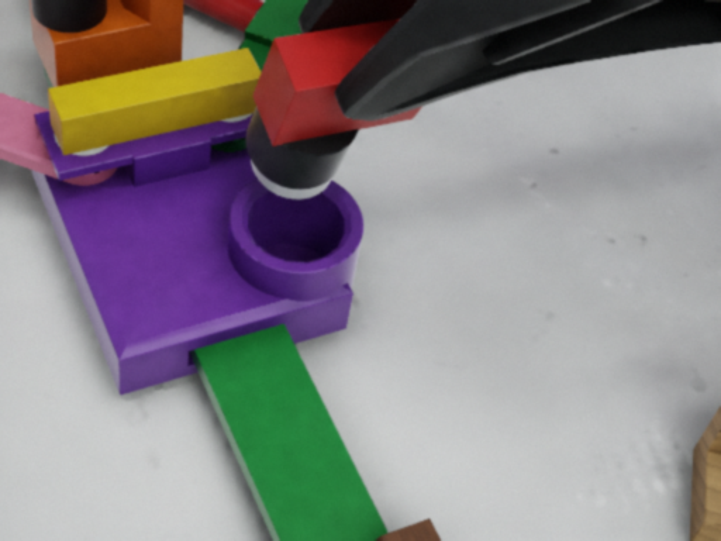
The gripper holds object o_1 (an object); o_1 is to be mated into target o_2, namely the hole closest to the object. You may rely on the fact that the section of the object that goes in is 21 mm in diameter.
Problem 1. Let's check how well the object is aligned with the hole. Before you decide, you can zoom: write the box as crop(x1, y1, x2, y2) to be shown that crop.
crop(30, 0, 480, 450)
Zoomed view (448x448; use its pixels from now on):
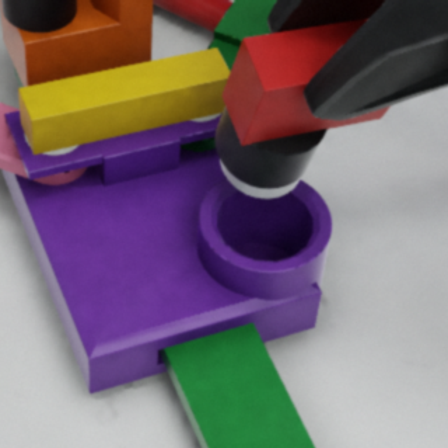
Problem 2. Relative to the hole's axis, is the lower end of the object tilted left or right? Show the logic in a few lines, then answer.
Lower end at (259, 165)
30 mm back along its center line: (289, 99)
If it were straight, that would be at (270, 77)
The difference has a component of 22.0 px right
At about 4.35 px/mm, that's 22.0 / 4.35 = 5.1 mm
Its top leans asin(5.1 / 30) = 10° that way, so its lower end points left
Answer: Left
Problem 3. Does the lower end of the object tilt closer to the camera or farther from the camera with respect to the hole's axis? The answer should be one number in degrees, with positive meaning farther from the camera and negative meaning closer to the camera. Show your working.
Lower end at (259, 165)
30 mm back along its center line: (289, 99)
If it were straight, that would be at (270, 77)
The difference has a component of 16.2 px closer to the camera
At about 3.04 px/mm, that's 16.2 / 3.04 = 5.3 mm
Its top leans asin(5.3 / 30) = 10° that way, so its lower end points farther from the camera
Answer: 10
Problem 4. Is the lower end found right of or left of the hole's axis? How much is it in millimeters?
Left, 3.3 mm
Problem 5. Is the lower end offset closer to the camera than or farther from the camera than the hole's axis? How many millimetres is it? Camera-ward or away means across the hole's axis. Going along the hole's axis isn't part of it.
Farther, 6.2 mm
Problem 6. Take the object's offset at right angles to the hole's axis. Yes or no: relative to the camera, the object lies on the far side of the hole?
Yes
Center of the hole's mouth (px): (265, 219)
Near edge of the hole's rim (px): (260, 260)
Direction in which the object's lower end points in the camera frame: [-0.28, 0.44, 0.86]
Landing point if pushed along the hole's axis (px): (255, 199)
